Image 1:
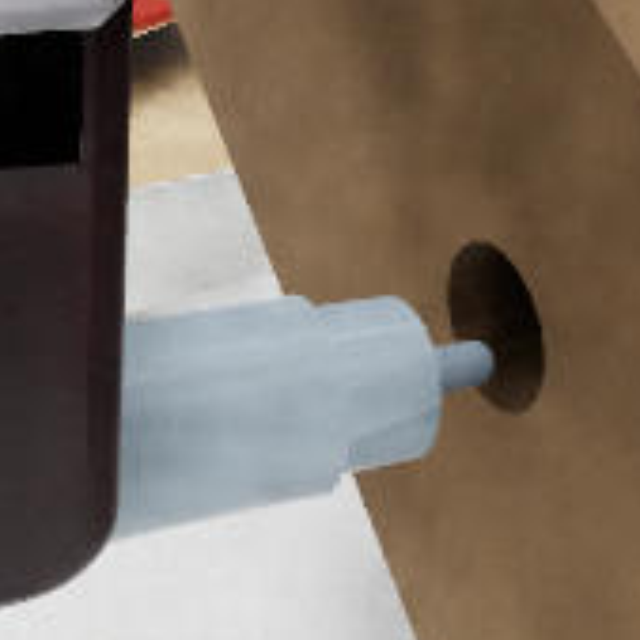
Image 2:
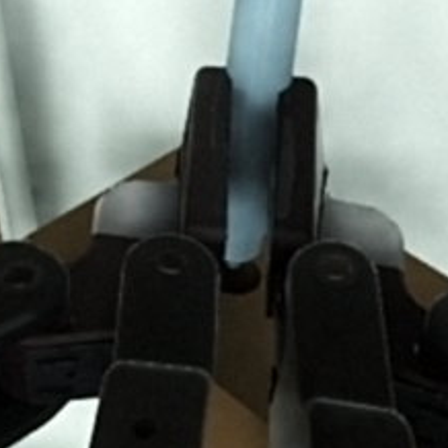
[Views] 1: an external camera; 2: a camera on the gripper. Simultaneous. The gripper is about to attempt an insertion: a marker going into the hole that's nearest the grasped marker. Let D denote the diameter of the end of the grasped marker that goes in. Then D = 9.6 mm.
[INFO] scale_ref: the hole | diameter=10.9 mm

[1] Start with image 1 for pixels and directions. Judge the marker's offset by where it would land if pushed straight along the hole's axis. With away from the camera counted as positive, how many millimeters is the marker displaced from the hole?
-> 1.0 mm

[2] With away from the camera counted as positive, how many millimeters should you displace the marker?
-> -1.0 mm

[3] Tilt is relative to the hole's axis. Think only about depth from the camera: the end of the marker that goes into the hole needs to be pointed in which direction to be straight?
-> Toward the camera

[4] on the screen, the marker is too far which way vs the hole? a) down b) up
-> a

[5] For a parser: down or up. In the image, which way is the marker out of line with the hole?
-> down

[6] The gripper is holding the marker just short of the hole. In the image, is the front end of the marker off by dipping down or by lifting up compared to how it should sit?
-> down

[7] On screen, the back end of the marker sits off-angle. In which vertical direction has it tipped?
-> Up
